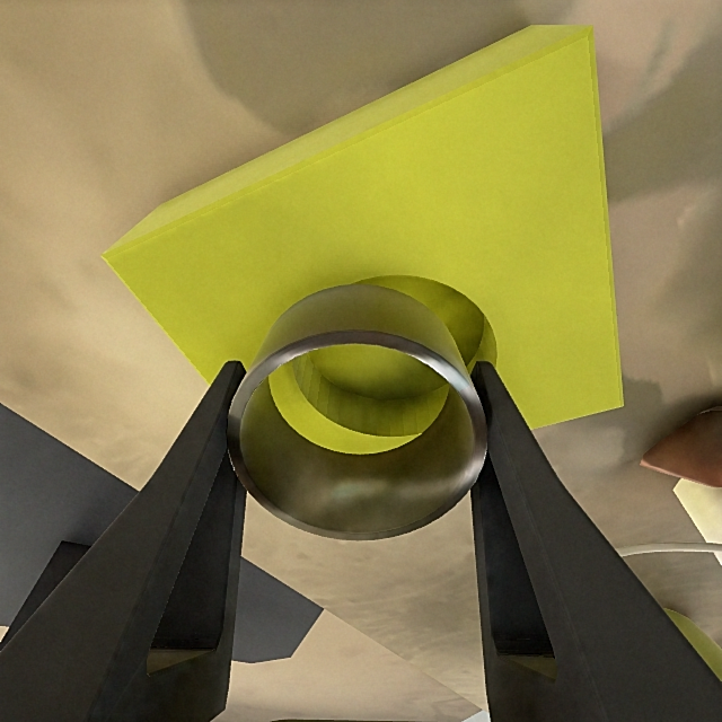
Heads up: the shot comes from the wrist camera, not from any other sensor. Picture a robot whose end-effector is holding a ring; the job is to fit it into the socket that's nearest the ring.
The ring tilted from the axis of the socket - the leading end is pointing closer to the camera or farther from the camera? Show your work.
If it were straight, the ring would be seen about 40° from end-on
It's seen about 30° from end-on
Its rear end leans 40 - 30 = 10° closer to the camera, so its leading end points farther from the camera
Answer: Farther
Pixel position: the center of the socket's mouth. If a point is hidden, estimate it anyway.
[393, 367]
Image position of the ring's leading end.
[359, 382]
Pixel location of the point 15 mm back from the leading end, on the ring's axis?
[357, 412]
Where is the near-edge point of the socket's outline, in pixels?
[395, 274]
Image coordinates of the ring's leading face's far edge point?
[362, 462]
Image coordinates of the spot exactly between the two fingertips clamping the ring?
[358, 371]
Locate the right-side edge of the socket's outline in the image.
[496, 366]
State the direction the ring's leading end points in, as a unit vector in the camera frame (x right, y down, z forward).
[0.02, -0.45, 0.89]
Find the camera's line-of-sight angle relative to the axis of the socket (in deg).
39
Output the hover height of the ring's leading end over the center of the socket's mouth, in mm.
7.4
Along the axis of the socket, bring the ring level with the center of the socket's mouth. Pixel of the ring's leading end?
[359, 365]
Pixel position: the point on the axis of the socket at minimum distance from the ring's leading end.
[394, 384]
